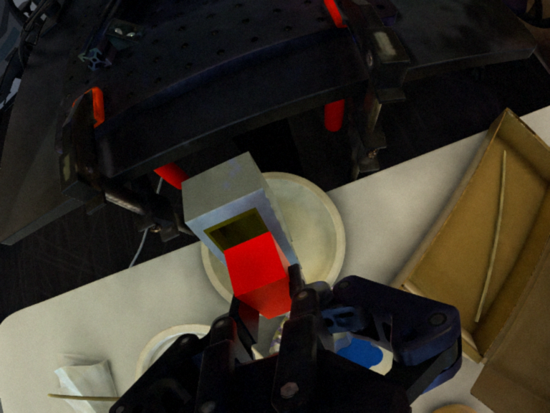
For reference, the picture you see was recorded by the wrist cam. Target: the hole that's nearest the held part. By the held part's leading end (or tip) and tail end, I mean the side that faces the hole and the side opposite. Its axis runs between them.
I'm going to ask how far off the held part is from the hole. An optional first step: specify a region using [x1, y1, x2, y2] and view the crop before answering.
[140, 140, 330, 330]
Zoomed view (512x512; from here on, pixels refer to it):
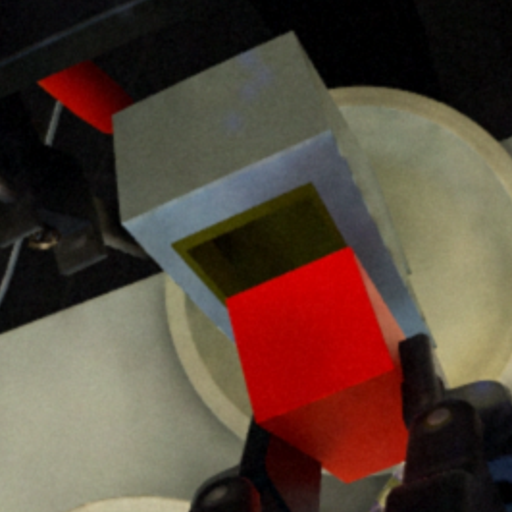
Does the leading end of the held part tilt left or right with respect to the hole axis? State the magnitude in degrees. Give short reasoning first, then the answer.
Leading end at (330, 327)
20 mm back along its center line: (354, 400)
If it were straight, that would be at (353, 398)
The difference has a component of 0.4 px right
At about 4.42 px/mm, that's 0.4 / 4.42 = 0.1 mm
Its tail end leans asin(0.1 / 20) = 0° that way
=> 0°
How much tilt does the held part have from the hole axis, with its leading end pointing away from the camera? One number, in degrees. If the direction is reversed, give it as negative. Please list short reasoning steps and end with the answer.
Leading end at (330, 327)
20 mm back along its center line: (354, 400)
If it were straight, that would be at (353, 398)
The difference has a component of 2.3 px away from the camera
At about 1.89 px/mm, that's 2.3 / 1.89 = 1.2 mm
Its tail end leans asin(1.2 / 20) = 3° that way, so its leading end points toward the camera
=> -3
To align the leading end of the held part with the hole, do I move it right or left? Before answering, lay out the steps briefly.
Leading end at (330, 327), hole at (294, 290)
Gap along the axis ≈ 14.9 mm
Pushed straight in, it lands at (314, 278)
Its miss has a component of 22.8 px right
Scale that way ≈ 3.96 px/mm
Offset = 22.8 / 3.96 = 5.8 mm
=> Left
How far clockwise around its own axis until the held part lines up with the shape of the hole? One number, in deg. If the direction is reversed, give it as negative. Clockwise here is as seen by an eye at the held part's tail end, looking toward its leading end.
1
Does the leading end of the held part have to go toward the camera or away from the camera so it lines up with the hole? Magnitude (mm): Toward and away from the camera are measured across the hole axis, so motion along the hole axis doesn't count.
2.2 mm away
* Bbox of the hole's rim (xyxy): [185, 195, 381, 361]
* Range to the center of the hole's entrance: 19.3 cm
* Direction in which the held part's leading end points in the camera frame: [-0.30, -0.74, 0.61]
